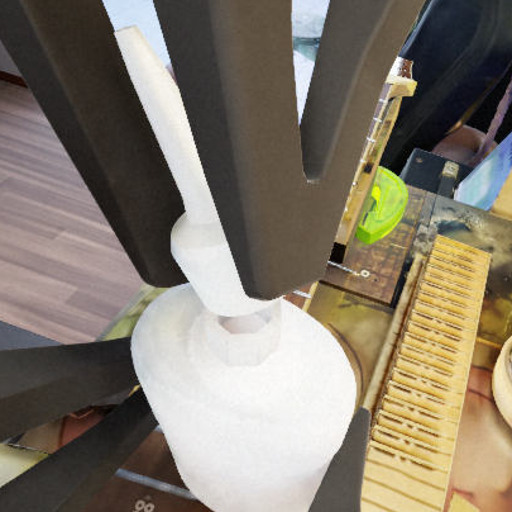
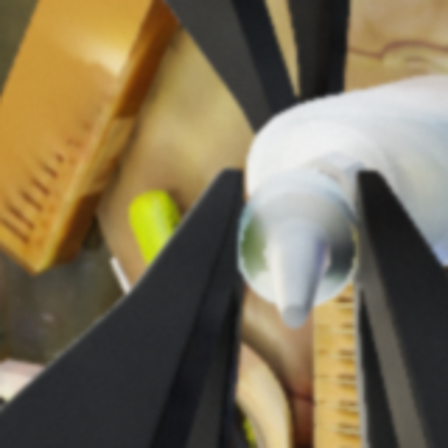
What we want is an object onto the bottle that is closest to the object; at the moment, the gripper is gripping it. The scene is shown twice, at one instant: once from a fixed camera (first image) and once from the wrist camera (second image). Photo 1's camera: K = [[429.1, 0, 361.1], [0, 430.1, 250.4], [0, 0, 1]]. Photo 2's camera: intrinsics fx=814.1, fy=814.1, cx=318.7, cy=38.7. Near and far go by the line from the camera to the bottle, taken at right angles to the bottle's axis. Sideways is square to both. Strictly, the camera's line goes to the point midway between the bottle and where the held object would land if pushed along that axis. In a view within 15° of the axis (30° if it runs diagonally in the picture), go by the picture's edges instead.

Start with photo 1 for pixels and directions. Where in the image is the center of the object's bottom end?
(253, 275)

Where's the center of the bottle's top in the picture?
(244, 309)

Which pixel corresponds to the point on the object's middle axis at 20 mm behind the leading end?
(193, 160)

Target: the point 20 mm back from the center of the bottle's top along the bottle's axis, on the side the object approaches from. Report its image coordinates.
(240, 219)

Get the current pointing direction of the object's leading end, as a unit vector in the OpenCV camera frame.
[0.22, 0.76, 0.61]

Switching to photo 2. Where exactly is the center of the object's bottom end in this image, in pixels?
(299, 226)

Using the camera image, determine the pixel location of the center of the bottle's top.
(318, 200)

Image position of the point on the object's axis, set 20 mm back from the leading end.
(297, 269)

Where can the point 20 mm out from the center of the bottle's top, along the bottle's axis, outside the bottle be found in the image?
(253, 230)

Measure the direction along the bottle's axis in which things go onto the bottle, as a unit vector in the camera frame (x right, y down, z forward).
[0.41, -0.01, 0.91]

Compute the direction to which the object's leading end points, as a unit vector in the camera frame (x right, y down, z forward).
[-0.01, -0.02, 1.00]

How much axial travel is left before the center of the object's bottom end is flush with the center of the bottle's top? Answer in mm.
6.0 mm

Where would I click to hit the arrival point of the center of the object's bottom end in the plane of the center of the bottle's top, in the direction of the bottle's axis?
(316, 217)

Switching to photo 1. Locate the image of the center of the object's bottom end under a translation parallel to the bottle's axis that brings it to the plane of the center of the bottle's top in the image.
(253, 298)

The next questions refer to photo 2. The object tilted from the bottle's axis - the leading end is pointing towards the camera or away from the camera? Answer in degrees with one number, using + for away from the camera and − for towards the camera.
21.7

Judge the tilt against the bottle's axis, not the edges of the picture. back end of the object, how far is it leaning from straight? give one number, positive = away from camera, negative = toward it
-21.7°

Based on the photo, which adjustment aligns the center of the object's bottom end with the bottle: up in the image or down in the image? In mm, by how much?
2.1 mm up

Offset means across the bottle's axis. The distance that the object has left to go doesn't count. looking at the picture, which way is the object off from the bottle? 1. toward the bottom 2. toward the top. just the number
1

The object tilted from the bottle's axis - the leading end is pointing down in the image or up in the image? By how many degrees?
11.6 deg up

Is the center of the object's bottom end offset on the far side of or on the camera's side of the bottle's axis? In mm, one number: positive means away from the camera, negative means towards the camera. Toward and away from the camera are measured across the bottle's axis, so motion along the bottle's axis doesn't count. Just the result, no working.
1.5

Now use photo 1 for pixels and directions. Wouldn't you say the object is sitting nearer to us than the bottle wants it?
No
